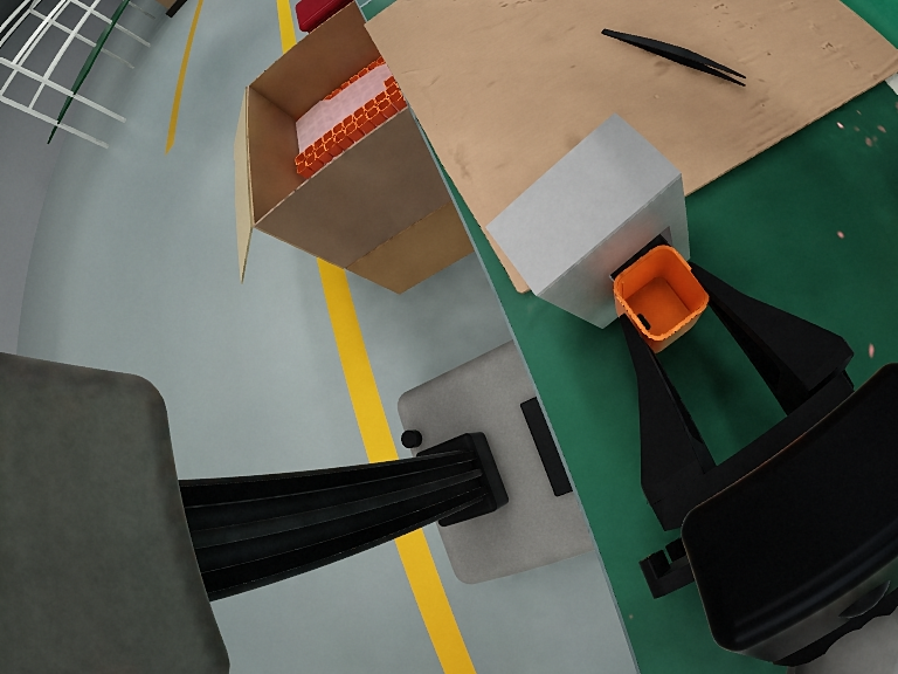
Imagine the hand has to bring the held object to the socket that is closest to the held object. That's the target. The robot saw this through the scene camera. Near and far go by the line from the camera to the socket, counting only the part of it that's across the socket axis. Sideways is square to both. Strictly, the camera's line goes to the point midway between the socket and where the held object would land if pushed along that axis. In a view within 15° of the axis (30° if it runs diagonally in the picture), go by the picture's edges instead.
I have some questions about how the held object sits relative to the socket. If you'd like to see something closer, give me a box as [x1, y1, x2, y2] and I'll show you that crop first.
[570, 190, 740, 360]
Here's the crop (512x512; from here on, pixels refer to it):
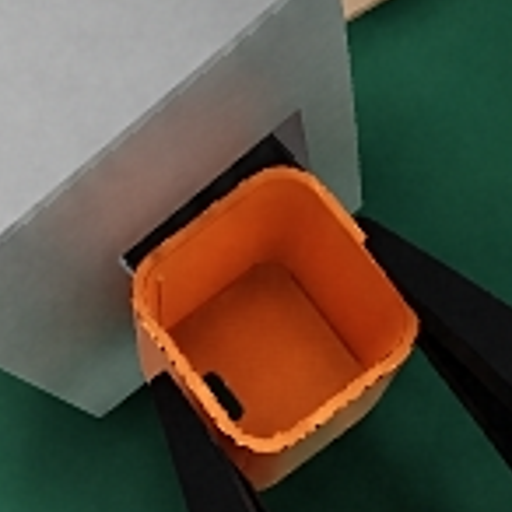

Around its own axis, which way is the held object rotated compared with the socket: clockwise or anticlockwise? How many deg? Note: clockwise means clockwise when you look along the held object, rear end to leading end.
clockwise, 11°

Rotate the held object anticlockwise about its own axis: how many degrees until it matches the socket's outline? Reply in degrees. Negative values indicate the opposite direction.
11

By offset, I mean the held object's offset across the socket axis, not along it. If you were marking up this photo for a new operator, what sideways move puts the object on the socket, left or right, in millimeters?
Right, 6.4 mm

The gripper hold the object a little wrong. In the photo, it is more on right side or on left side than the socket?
Left side

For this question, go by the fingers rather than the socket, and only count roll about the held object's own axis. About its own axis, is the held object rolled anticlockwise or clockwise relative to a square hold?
clockwise

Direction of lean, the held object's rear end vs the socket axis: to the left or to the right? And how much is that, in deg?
0°
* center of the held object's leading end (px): (200, 255)
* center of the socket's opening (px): (225, 217)
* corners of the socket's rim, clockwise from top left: (117, 259), (299, 107), (314, 182), (161, 309)
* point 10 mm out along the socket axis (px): (267, 269)
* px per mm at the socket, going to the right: 6.6
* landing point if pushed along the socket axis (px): (191, 243)
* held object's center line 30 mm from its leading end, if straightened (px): (325, 418)
